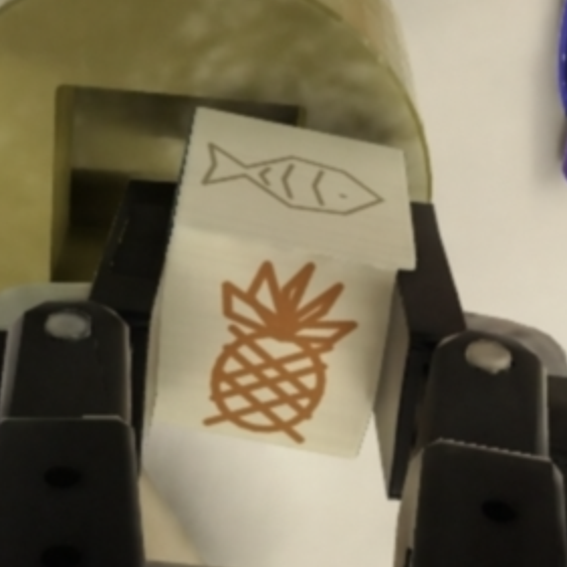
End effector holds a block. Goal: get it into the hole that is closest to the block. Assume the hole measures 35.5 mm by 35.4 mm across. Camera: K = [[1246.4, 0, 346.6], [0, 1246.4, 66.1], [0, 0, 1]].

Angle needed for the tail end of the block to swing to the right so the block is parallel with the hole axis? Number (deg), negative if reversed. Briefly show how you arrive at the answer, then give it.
Leading end at (276, 215)
30 mm back along its center line: (270, 345)
If it were straight, that would be at (274, 346)
The difference has a component of 4.7 px to the left
At about 8.1 px/mm, that's 4.7 / 8.1 = 0.6 mm
Its tail end leans asin(0.6 / 30) = 1° that way, so its leading end points to the right
Answer: 1
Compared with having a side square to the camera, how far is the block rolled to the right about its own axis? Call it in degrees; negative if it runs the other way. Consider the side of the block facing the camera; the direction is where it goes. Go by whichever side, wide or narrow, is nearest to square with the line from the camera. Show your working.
Across its leading end, its midline runs from (173, 194) to (377, 235)
Square to the camera, that would run from (171, 210) to (381, 220)
So it's rolled about 10° to the right
Answer: 10
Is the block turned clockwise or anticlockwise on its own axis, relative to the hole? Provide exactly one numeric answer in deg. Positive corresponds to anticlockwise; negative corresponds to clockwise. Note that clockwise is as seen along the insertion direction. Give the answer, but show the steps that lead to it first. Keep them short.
Across its leading end, its midline runs from (173, 194) to (377, 235)
Matched to the hole, that would run from (172, 205) to (380, 225)
So it's rolled about 7° clockwise
Answer: -7
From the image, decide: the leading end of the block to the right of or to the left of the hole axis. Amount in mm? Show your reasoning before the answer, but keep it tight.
Leading end at (276, 215), hole at (174, 202)
Gap along the axis ≈ 3.1 mm
Pushed straight in, it lands at (277, 204)
Its miss has a component of 102.6 px to the right
Scale that way ≈ 6.82 px/mm
Offset = 102.6 / 6.82 = 15.0 mm
Answer: 15.0 mm right
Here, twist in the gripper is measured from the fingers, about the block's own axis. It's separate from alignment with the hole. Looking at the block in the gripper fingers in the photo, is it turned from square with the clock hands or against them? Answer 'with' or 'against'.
with
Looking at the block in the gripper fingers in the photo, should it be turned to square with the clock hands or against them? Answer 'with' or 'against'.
against
